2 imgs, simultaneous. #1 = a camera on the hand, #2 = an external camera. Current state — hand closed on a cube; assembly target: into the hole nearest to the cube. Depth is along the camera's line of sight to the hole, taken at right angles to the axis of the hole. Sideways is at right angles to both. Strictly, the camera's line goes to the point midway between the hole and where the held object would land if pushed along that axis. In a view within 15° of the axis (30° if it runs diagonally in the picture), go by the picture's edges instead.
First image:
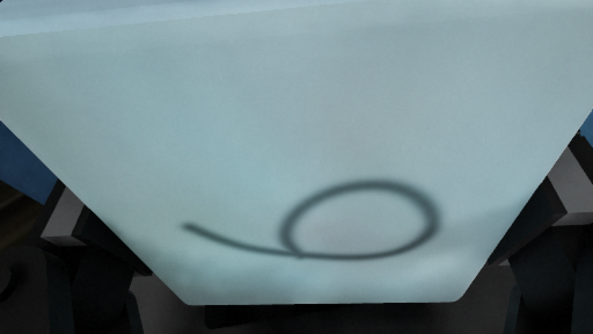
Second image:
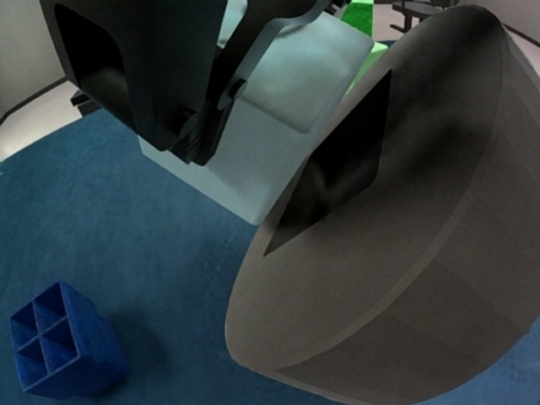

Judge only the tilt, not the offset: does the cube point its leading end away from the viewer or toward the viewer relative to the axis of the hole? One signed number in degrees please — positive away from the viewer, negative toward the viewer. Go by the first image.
-7
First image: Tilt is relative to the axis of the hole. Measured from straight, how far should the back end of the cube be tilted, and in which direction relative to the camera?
7°, toward the camera
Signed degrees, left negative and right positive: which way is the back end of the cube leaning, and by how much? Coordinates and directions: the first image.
+7°
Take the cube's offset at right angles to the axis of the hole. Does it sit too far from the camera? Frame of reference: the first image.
No.
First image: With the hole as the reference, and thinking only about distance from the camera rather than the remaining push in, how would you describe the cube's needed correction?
Further from the camera
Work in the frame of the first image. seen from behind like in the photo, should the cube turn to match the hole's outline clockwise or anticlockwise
anticlockwise
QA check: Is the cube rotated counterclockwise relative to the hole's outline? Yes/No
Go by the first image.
No
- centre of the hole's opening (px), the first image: [303, 202]
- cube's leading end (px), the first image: [314, 195]
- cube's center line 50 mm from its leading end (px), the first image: [302, 49]
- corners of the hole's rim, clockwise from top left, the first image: [213, 147], [375, 111], [445, 289], [203, 331]
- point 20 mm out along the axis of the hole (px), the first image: [293, 172]
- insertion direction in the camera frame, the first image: [0.19, 0.56, 0.80]
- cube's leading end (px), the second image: [317, 136]
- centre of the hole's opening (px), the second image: [329, 162]
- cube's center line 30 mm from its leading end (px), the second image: [256, 99]
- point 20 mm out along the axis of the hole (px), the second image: [289, 134]
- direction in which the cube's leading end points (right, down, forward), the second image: [0.84, 0.55, -0.04]
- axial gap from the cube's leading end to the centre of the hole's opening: 10.2 mm
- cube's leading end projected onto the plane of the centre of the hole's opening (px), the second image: [336, 149]
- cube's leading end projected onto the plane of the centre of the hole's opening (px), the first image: [318, 209]
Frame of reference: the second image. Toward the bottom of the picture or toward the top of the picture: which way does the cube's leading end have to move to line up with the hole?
down
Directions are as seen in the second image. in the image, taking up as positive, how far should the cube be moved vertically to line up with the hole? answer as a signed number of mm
-6.0 mm
